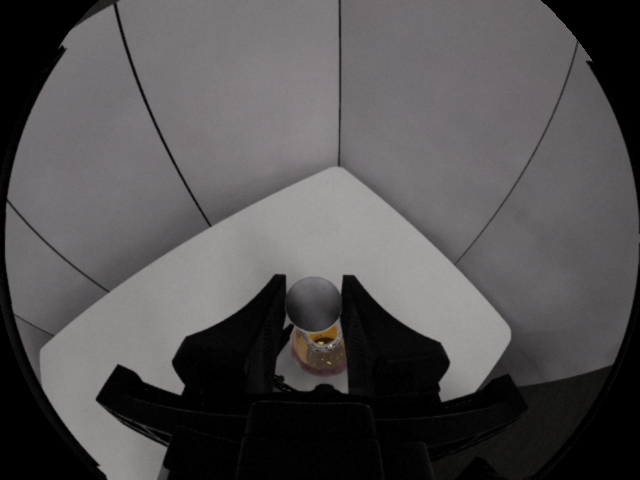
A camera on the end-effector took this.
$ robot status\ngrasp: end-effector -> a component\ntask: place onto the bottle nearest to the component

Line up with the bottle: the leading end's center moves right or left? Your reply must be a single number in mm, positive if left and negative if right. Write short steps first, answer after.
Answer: Leading end at [314, 307], bottle at [323, 327]
Gap along the axis ≈ 26.2 mm
Pushed straight on, it lands at [316, 319]
Its miss has a component of 6.6 px left
Scale that way ≈ 1.49 px/mm
Offset = 6.6 / 1.49 = 4.4 mm
Final answer: -4.4

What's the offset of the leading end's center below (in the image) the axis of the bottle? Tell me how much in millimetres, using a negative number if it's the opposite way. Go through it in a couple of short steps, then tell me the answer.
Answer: Leading end at [314, 307], bottle at [323, 327]
Gap along the axis ≈ 26.2 mm
Pushed straight on, it lands at [316, 319]
Its miss has a component of 8.4 px toward the top of the picture
Scale that way ≈ 1.42 px/mm
Offset = 8.4 / 1.42 = 5.9 mm
Final answer: -5.9

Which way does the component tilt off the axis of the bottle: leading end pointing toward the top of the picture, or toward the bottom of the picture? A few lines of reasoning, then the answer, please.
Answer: Leading end at [314, 307]
10 mm back along its center line: [313, 304]
If it were straight, that would be at [312, 301]
The difference has a component of 2.0 px toward the bottom of the picture
At about 1.77 px/mm, that's 2.0 / 1.77 = 1.1 mm
Its back end leans asin(1.1 / 10) = 6° that way, so its leading end points toward the top of the picture
Final answer: Up

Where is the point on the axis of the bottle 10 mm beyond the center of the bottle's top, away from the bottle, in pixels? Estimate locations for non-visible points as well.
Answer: [322, 324]

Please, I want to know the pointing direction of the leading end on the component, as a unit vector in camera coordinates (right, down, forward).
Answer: [0.00, 0.48, 0.88]

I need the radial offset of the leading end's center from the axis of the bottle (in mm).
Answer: 7.4
